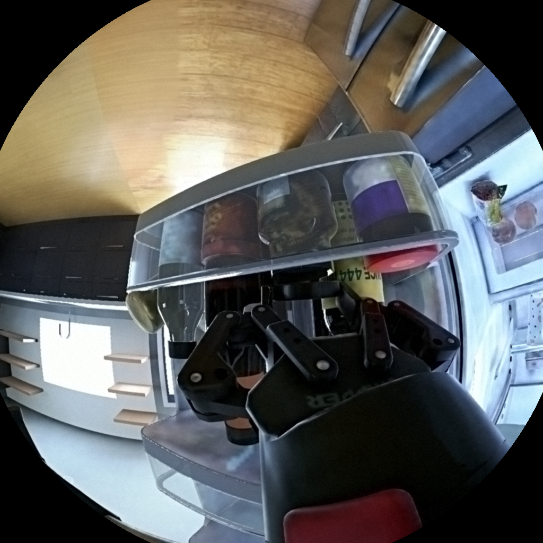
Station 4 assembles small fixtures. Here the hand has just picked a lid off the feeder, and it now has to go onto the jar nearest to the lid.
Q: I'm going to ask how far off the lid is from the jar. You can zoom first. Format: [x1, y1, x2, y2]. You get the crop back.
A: [260, 220, 370, 330]
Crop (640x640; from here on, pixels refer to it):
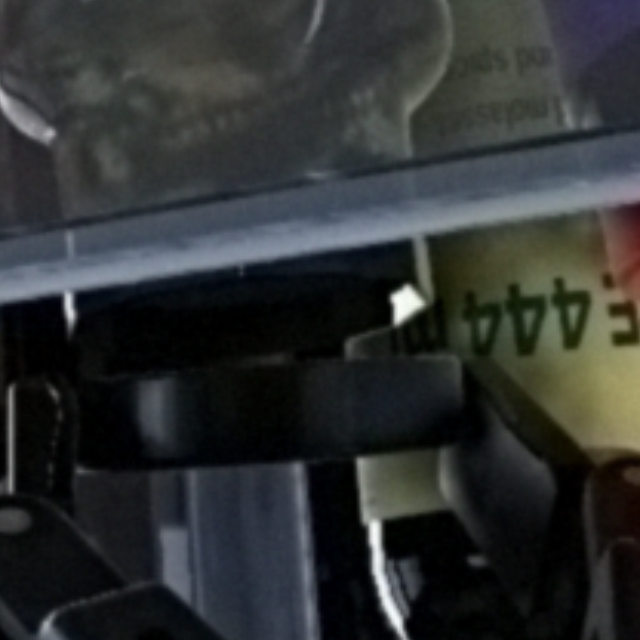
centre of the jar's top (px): [250, 324]
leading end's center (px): [254, 374]
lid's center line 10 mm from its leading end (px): [258, 444]
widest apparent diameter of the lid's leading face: 412 px
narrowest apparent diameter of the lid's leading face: 18 px
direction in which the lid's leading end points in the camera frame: [-0.06, -0.99, 0.11]
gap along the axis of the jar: 7 mm
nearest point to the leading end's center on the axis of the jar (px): [254, 371]
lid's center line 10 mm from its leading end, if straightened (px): [259, 444]
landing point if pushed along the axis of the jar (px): [250, 327]

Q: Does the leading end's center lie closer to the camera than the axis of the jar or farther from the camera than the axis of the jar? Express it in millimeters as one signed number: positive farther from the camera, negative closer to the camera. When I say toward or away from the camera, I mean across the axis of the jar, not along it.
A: +2

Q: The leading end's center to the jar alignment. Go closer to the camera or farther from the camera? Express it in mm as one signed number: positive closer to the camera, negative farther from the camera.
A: +2

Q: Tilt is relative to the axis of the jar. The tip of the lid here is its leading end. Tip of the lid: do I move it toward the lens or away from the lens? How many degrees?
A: Away from the lens, 8°

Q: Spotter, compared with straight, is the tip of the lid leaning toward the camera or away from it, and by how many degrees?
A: Toward the camera, 8°
